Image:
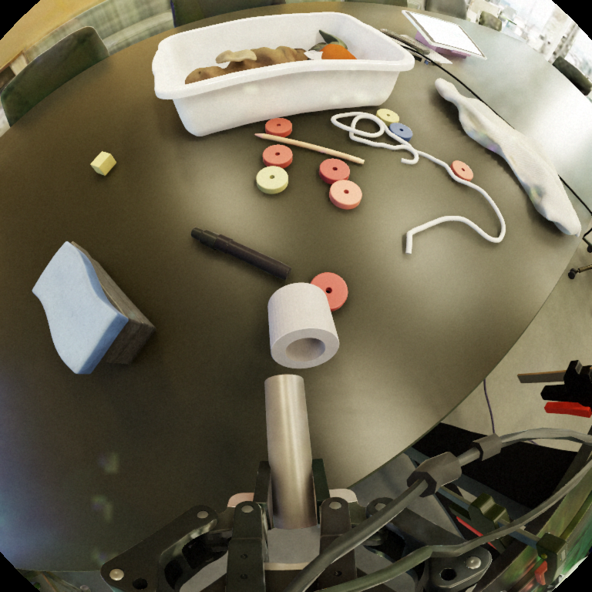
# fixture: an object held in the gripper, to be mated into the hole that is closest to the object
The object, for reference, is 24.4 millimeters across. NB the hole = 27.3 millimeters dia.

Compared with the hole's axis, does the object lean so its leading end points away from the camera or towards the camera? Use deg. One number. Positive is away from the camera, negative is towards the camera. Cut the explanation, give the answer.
-9
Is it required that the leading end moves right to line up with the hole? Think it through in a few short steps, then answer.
Leading end at (284, 381), hole at (305, 350)
Gap along the axis ≈ 20.8 mm
Pushed straight in, it lands at (281, 354)
Its miss has a component of 24.5 px left
Scale that way ≈ 1.49 px/mm
Offset = 24.5 / 1.49 = 16.4 mm
Final answer: Yes
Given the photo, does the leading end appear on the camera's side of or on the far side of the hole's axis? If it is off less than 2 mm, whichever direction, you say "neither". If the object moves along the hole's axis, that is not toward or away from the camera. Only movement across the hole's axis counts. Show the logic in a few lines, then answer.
Leading end at (284, 381), hole at (305, 350)
Gap along the axis ≈ 20.8 mm
Pushed straight in, it lands at (281, 354)
Its miss has a component of 0.8 px away from the camera
Scale that way ≈ 0.85 px/mm
Offset = 0.8 / 0.85 = 0.9 mm
Final answer: neither
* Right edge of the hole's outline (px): (325, 347)
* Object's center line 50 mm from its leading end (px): (290, 460)
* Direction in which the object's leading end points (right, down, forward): [-0.09, -0.78, 0.62]
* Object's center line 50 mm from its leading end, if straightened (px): (292, 458)
